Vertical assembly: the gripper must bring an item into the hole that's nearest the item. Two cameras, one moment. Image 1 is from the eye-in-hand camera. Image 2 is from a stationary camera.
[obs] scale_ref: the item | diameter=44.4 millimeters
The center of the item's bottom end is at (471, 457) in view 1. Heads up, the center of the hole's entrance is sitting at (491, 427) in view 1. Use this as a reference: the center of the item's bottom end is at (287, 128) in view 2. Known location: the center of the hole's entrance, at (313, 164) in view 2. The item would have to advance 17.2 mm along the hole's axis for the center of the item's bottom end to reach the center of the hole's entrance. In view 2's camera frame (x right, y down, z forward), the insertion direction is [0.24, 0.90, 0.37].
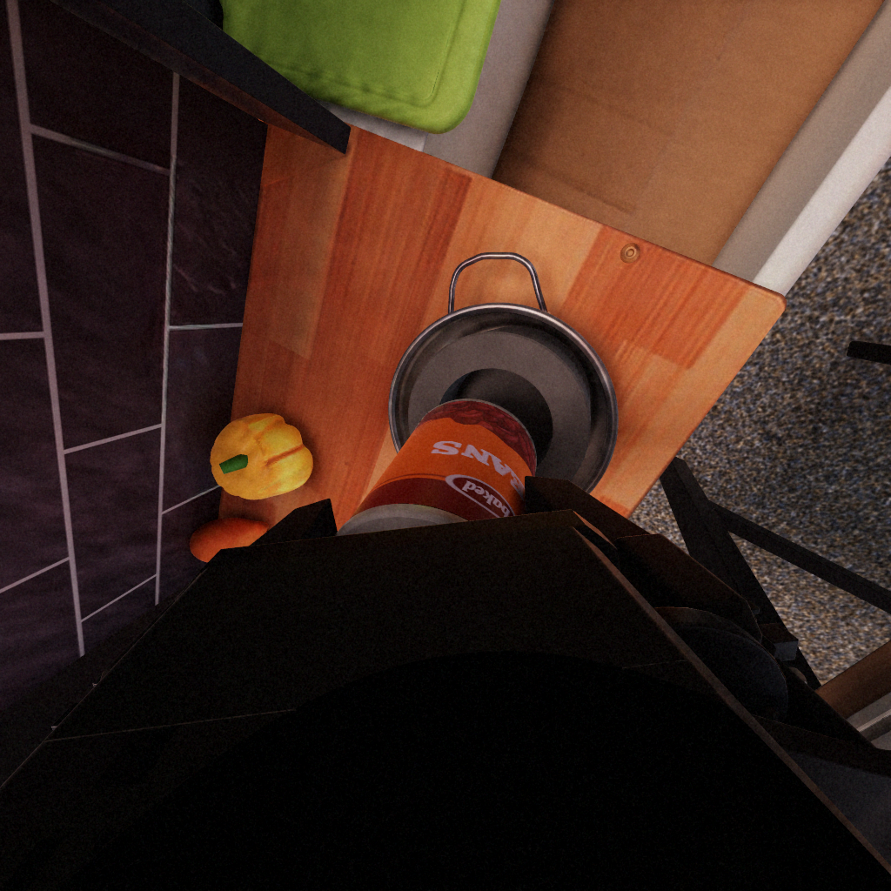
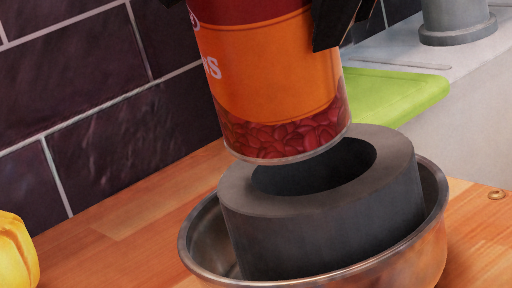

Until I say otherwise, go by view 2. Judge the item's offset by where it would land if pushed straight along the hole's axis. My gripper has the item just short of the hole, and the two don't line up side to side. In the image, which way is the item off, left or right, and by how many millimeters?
Left, 5.6 mm
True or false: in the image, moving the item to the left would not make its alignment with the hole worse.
False
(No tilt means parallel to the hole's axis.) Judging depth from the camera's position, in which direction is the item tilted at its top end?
Toward the camera's position
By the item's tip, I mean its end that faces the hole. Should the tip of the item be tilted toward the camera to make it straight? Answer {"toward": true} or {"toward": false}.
{"toward": true}
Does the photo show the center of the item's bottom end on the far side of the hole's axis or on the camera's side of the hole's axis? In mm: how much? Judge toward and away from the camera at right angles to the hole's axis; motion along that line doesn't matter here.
3.9 mm to the camera's side
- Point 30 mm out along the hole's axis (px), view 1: (469, 454)
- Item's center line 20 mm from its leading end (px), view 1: (460, 489)
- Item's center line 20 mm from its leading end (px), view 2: (275, 77)
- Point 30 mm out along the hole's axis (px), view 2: (294, 86)
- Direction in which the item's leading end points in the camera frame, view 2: [0.21, 0.83, 0.52]
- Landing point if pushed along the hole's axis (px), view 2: (298, 173)
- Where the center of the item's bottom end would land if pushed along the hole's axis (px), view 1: (483, 442)
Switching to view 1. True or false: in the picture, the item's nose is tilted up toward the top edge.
True
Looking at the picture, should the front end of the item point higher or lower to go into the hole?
lower
